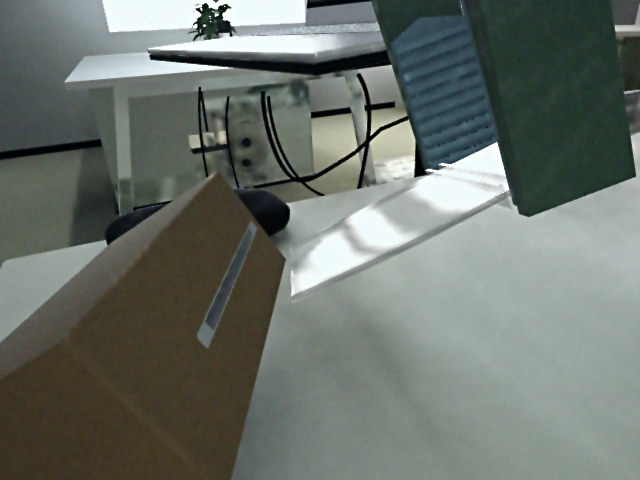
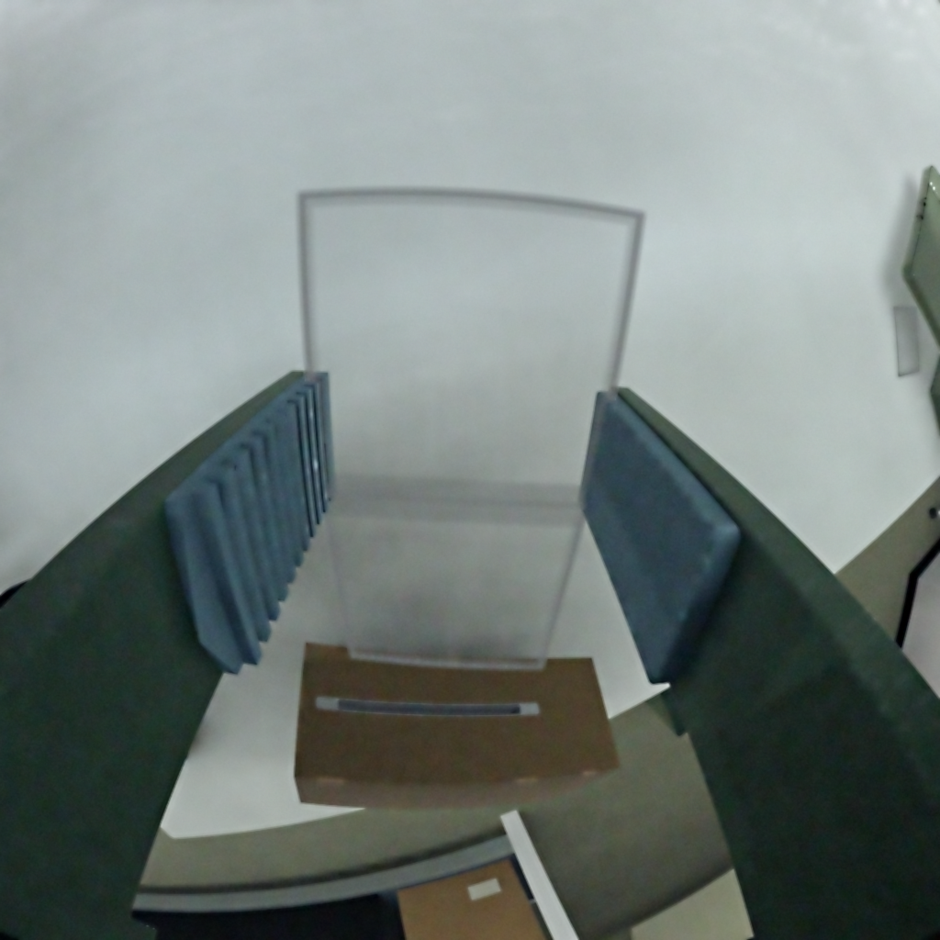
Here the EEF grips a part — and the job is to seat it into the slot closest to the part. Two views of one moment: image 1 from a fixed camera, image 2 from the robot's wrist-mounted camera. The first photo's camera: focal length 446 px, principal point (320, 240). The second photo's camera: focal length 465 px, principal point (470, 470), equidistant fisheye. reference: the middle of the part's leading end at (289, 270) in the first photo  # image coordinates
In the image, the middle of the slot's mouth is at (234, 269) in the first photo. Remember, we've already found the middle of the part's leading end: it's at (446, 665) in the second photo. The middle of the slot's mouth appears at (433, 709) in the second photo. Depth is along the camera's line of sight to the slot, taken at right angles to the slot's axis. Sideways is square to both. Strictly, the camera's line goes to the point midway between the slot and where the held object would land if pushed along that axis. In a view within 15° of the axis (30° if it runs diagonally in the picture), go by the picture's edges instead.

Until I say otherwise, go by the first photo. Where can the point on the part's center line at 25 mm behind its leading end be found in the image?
(371, 229)
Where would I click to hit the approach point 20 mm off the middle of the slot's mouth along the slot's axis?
(293, 234)
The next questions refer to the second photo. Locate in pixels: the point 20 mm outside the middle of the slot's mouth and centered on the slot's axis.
(451, 681)
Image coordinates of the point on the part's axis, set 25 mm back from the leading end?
(449, 604)
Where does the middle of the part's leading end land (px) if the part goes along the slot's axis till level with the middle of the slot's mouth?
(435, 685)
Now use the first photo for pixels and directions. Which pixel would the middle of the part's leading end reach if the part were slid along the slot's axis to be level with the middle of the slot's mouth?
(250, 292)
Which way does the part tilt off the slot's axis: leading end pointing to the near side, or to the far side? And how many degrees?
14° to the near side
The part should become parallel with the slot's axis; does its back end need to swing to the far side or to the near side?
near side
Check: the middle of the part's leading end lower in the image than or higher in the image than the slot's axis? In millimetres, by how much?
7.6 mm lower
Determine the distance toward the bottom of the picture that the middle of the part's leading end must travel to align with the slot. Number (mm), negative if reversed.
-7.6
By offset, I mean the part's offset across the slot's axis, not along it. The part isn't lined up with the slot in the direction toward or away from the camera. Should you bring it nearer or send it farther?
Nearer
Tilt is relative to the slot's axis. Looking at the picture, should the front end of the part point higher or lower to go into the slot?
lower
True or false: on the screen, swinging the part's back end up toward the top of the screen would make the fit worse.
False
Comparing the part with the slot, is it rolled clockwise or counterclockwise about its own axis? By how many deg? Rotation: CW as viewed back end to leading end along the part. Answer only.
8° clockwise
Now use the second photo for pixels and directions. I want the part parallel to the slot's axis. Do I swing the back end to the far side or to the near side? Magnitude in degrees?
1° to the near side
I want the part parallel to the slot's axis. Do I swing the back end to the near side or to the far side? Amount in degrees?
1° to the near side
